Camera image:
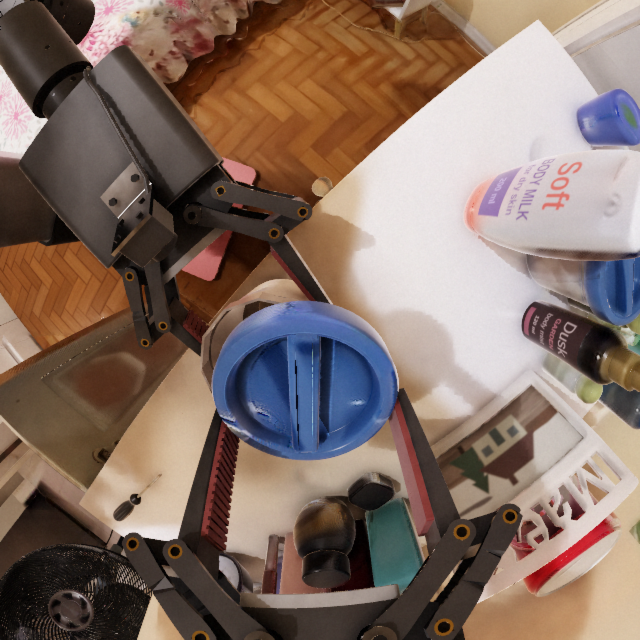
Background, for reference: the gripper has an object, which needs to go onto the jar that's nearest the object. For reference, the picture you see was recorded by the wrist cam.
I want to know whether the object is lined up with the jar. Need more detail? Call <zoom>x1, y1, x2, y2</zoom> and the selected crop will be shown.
<zoom>120, 230, 500, 610</zoom>
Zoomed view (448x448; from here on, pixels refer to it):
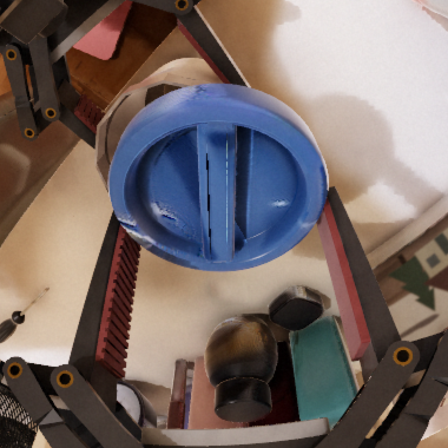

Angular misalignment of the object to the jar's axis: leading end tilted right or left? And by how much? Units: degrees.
Left, 3.0 deg

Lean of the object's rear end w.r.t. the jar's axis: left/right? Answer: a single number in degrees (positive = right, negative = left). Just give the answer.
3.0

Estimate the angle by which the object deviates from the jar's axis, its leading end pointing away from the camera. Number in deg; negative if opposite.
-8.9

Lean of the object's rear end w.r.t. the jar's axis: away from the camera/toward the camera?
Away

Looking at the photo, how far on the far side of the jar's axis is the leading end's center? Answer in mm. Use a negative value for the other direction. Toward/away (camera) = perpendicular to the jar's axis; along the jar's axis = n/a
-5.1

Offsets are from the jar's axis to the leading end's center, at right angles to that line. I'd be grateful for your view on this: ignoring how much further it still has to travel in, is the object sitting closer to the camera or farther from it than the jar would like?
closer

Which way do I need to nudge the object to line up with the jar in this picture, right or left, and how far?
Left, 21.0 mm

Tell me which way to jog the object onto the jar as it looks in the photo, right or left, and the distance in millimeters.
Left, 21.0 millimeters
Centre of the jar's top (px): [172, 162]
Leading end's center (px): [217, 176]
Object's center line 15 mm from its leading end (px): [217, 199]
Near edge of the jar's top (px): [185, 82]
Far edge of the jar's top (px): [161, 228]
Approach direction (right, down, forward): [-0.02, -0.29, 0.96]
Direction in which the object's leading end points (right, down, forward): [-0.04, -0.44, 0.90]
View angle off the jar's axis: 26.8 deg
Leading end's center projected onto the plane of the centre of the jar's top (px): [218, 161]
